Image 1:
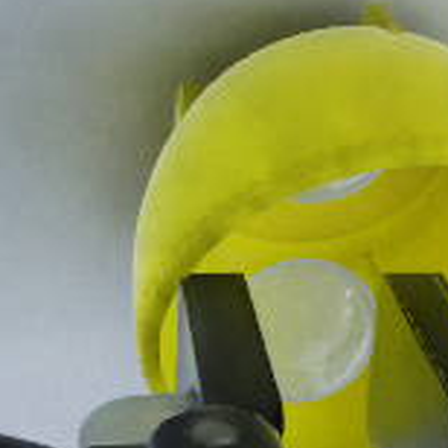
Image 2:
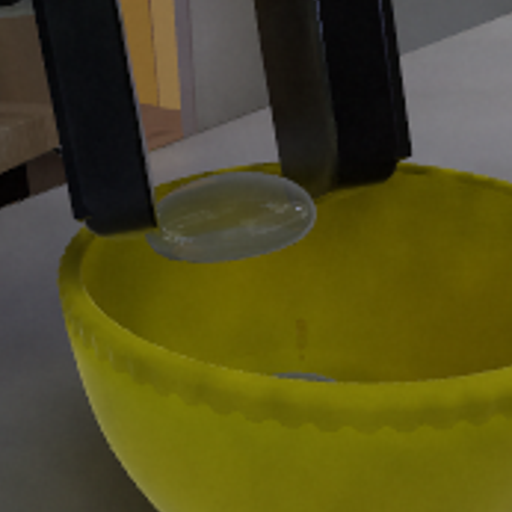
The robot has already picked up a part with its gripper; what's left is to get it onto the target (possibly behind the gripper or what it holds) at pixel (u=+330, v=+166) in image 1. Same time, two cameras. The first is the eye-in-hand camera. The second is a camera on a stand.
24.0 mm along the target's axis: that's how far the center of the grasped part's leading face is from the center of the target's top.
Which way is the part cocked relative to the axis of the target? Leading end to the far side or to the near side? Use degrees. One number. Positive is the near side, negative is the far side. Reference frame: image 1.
-12
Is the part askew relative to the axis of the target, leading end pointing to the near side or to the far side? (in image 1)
far side
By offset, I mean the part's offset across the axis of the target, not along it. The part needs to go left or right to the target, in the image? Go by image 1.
Right
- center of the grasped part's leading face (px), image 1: x=295, y=319
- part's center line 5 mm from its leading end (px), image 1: x=301, y=345
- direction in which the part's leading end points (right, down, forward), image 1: [-0.02, -0.65, 0.76]
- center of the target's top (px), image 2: x=299, y=394
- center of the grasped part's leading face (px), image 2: x=230, y=243
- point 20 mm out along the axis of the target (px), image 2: x=304, y=260
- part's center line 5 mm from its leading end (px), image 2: x=225, y=199
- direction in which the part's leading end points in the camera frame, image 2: [0.15, 0.93, 0.33]
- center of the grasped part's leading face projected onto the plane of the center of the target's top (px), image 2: x=236, y=411
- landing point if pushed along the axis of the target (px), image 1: x=260, y=183
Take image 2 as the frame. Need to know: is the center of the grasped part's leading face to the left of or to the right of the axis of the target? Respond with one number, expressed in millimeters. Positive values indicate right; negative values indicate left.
-8
